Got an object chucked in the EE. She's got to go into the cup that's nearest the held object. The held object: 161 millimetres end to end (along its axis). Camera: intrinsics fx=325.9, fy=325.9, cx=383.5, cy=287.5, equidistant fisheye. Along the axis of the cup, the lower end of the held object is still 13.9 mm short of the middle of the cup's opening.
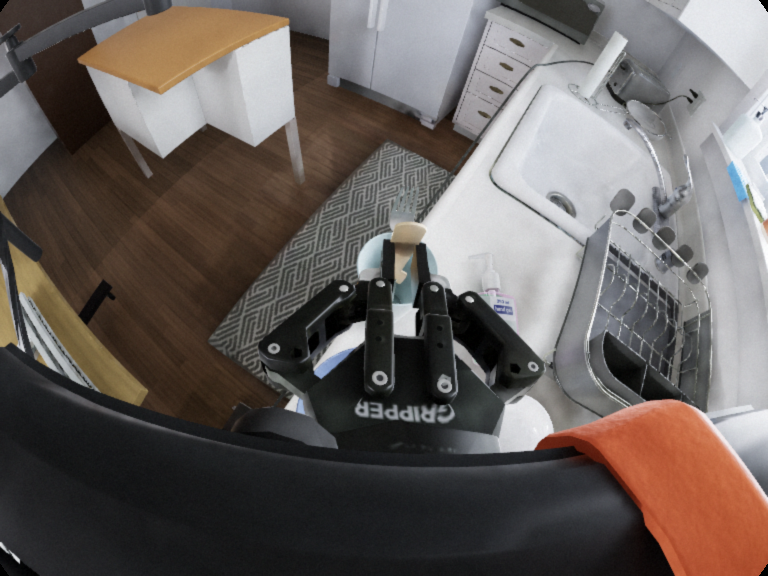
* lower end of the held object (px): (387, 281)
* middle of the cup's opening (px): (398, 266)
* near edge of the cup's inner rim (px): (386, 301)
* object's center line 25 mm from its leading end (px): (389, 276)
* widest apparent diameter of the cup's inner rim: 79 px
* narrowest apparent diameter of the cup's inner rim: 69 px
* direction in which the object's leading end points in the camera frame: [-0.07, 0.17, 0.98]
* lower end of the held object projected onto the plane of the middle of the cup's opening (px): (385, 287)
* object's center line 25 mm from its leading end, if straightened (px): (390, 270)

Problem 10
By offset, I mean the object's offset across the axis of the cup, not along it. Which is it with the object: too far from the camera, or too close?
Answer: Too close to the camera, 28 mm.

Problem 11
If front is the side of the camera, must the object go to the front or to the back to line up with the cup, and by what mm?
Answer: To the back, 28 mm.

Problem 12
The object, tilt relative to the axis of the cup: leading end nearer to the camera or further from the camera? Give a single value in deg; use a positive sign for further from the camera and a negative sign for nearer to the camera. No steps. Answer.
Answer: 14

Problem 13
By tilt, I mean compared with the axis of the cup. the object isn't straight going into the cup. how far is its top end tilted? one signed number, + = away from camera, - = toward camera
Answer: -14°
